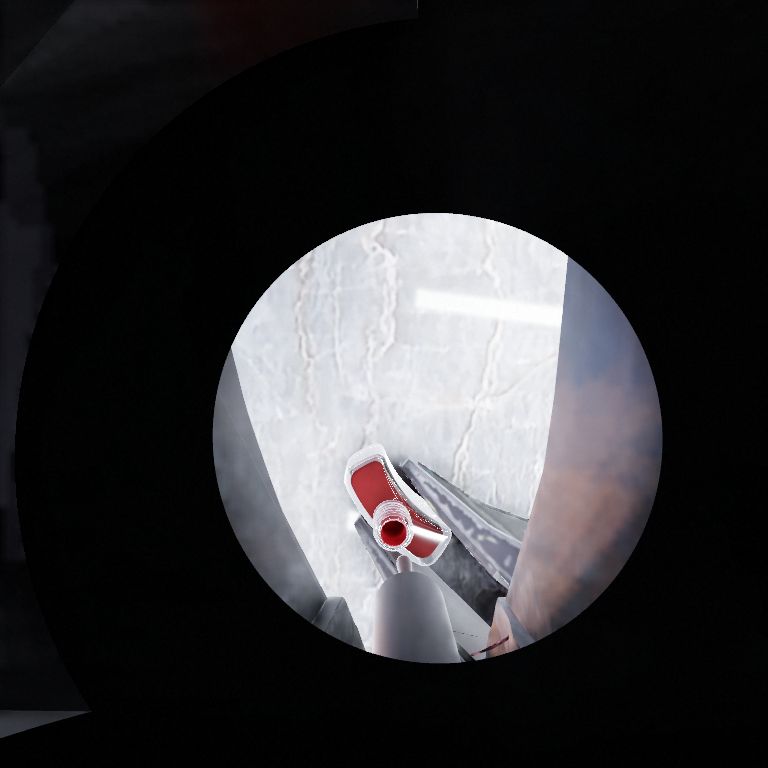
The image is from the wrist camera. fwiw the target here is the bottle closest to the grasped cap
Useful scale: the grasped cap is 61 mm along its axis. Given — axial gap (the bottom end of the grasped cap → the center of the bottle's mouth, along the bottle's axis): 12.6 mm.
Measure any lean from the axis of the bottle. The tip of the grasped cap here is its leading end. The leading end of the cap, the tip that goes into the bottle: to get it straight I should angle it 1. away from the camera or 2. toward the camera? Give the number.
2

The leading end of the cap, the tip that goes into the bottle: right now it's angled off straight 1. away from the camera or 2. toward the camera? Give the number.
1

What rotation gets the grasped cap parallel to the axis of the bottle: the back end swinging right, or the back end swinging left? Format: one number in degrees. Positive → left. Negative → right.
0

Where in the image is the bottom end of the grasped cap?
(403, 560)

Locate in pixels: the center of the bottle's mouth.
(393, 533)

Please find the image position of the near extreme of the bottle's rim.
(392, 520)

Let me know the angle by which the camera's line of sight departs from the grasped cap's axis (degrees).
21

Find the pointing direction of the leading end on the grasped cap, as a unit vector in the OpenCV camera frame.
[0.00, -0.02, 1.00]

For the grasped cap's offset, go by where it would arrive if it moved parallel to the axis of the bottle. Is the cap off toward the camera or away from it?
away

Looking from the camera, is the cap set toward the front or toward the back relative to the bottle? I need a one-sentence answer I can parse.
It is set toward the back.

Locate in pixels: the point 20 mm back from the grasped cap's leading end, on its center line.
(407, 595)

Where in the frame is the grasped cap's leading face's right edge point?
(411, 560)

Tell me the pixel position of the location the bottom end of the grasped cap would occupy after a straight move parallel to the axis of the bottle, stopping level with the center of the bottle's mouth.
(402, 542)

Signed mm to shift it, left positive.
2.2 mm

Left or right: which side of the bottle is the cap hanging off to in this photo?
right

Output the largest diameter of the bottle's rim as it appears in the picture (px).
25

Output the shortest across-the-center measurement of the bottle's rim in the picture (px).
25

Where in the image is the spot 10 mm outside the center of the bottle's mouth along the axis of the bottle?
(394, 546)
